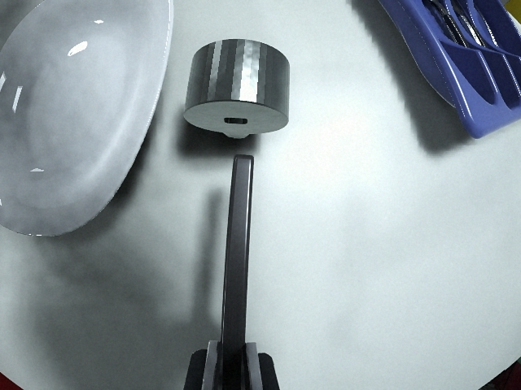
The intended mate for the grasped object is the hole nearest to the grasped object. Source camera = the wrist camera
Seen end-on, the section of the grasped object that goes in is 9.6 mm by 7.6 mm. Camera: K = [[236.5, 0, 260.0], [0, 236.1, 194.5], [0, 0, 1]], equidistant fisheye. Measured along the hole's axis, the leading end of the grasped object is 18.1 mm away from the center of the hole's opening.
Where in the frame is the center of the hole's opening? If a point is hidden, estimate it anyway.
(235, 120)

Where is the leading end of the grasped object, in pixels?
(244, 154)

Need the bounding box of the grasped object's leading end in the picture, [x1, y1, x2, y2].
[234, 152, 254, 157]

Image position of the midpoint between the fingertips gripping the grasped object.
(231, 356)

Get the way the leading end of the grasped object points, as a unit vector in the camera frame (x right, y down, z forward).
[0.06, -0.99, 0.11]

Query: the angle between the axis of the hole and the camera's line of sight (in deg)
72°

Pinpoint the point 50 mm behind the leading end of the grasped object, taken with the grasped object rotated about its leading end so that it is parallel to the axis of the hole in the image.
(238, 266)

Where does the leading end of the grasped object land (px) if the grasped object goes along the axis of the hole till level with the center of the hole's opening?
(246, 116)

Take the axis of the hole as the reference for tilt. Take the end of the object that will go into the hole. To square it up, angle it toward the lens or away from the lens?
Toward the lens

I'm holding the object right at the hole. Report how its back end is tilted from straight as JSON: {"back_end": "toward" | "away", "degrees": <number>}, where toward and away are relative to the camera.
{"back_end": "toward", "degrees": 6}

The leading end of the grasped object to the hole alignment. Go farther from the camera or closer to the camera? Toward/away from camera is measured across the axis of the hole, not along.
Farther

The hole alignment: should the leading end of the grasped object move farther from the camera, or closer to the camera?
Farther

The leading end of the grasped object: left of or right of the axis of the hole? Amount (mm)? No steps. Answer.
Right, 5.0 mm

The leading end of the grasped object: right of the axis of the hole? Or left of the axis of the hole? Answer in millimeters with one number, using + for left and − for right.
-5.0

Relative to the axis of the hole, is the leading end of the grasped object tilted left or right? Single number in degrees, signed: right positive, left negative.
1

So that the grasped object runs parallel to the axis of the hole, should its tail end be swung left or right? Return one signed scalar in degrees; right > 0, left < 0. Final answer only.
1

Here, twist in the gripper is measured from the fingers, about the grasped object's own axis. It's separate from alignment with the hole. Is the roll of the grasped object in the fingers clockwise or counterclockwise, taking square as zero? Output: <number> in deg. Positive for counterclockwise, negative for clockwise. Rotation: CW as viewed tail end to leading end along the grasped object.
3
